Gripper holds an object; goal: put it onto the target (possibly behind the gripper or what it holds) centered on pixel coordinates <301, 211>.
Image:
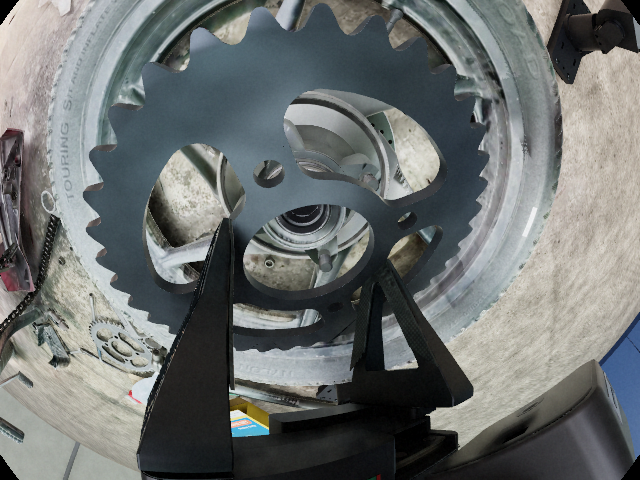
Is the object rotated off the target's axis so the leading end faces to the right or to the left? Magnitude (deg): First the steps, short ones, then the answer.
Leading end at (308, 250)
10 mm back along its center line: (313, 266)
If it were straight, that would be at (308, 262)
The difference has a component of 5.0 px to the right
At about 2.36 px/mm, that's 5.0 / 2.36 = 2.1 mm
Its tail end leans asin(2.1 / 10) = 12° that way, so its leading end points to the left
=> Left, 12 degrees

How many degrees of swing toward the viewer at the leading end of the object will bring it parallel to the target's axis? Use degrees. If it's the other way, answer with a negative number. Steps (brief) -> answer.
Leading end at (308, 250)
10 mm back along its center line: (313, 266)
If it were straight, that would be at (308, 262)
The difference has a component of 5.1 px away from the viewer
At about 1.97 px/mm, that's 5.1 / 1.97 = 2.6 mm
Its tail end leans asin(2.6 / 10) = 15° that way, so its leading end points toward the viewer
=> -15

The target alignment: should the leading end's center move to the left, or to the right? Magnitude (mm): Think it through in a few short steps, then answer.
Leading end at (308, 250), target at (301, 211)
Gap along the axis ≈ 48.6 mm
Pushed straight on, it lands at (307, 210)
Its miss has a component of 5.3 px to the right
Scale that way ≈ 1.62 px/mm
Offset = 5.3 / 1.62 = 3.3 mm
=> Left, 3.3 mm
